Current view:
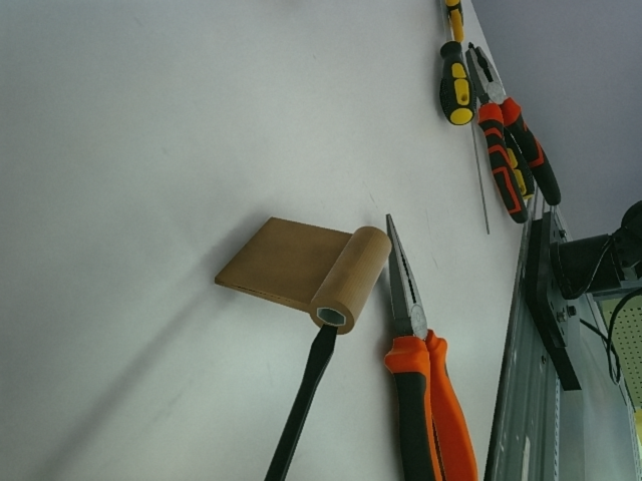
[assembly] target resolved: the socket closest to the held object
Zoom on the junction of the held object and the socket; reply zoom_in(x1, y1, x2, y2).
zoom_in(280, 270, 400, 390)
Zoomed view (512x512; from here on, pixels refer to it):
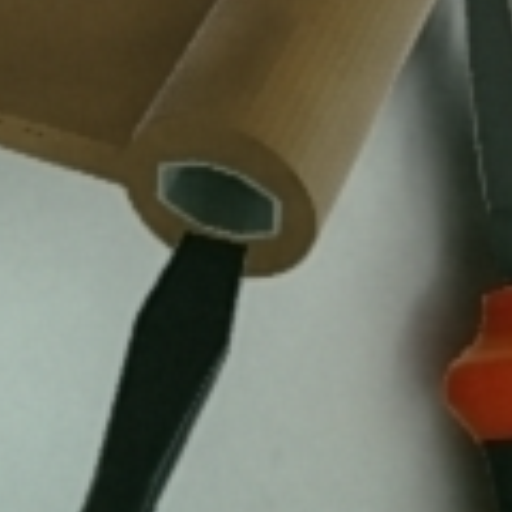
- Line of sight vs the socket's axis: 48°
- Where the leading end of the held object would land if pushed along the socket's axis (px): [241, 194]
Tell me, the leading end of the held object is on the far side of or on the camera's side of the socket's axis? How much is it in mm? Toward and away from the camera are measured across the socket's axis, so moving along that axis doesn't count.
1.9 mm to the camera's side
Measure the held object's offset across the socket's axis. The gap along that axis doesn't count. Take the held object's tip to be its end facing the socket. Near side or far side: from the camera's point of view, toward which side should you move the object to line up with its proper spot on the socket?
Far side
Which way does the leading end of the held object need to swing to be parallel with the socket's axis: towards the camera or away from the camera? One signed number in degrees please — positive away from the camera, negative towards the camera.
0
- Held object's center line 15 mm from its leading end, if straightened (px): [134, 392]
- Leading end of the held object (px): [215, 241]
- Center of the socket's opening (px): [217, 199]
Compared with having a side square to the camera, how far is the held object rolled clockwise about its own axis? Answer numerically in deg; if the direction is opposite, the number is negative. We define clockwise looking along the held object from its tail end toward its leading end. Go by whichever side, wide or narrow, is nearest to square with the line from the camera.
-12
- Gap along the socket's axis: 5.3 mm
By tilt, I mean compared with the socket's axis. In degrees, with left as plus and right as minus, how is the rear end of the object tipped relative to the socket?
-7°
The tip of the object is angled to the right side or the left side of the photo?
It is angled to the left side.
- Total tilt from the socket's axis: 7°
